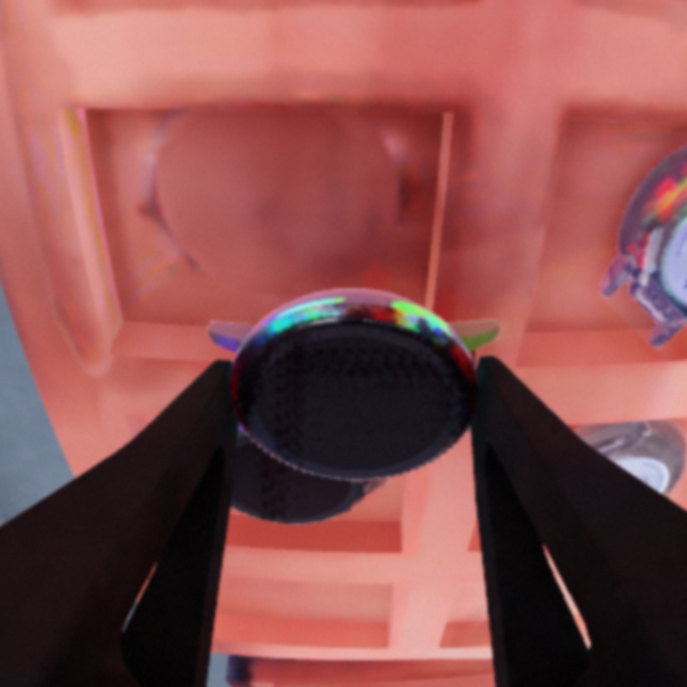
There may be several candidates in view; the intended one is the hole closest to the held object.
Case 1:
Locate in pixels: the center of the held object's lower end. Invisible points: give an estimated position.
[355, 366]
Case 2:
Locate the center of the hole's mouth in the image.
[252, 251]
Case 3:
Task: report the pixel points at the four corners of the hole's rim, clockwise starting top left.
[53, 106], [454, 111], [428, 370], [107, 353]
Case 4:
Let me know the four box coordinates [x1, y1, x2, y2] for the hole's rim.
[53, 106, 454, 370]
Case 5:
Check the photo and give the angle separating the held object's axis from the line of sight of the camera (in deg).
42
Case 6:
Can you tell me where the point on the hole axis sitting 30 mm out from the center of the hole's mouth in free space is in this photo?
[220, 364]
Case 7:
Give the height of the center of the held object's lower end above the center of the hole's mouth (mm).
10.9
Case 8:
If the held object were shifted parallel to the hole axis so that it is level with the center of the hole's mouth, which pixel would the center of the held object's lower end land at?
[356, 328]
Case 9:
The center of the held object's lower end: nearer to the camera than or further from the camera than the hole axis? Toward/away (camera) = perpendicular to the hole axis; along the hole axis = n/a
Further
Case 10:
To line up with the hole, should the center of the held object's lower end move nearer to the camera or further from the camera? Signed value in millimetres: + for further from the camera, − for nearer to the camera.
-14.2
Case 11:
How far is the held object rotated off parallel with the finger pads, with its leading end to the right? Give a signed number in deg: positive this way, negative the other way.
+1
